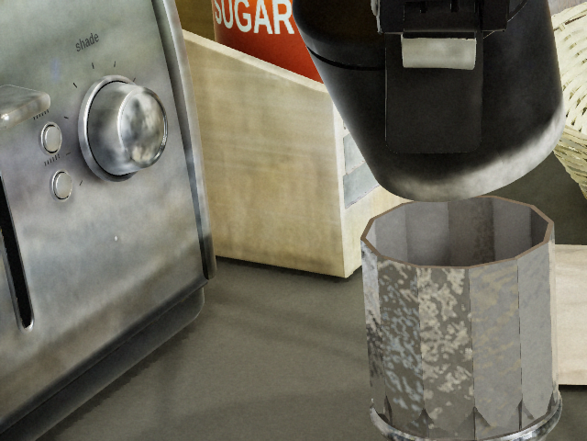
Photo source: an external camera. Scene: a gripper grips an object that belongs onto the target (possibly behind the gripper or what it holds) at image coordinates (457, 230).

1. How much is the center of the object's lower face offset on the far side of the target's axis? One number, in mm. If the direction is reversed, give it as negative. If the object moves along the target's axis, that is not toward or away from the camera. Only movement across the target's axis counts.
-3.6

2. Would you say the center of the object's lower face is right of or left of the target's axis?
Right

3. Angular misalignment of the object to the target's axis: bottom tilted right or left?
Right

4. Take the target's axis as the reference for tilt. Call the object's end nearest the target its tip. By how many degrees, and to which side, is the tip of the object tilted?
13° to the right

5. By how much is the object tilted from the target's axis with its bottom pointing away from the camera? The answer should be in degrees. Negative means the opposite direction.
+13
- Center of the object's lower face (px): (468, 141)
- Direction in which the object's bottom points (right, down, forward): [0.32, 0.78, 0.55]
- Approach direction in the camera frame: [0.07, 0.92, 0.38]
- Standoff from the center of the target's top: 25.3 mm
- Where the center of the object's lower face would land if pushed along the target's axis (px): (472, 234)
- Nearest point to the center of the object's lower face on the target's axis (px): (453, 136)
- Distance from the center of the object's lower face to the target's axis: 5.2 mm
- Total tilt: 19 degrees
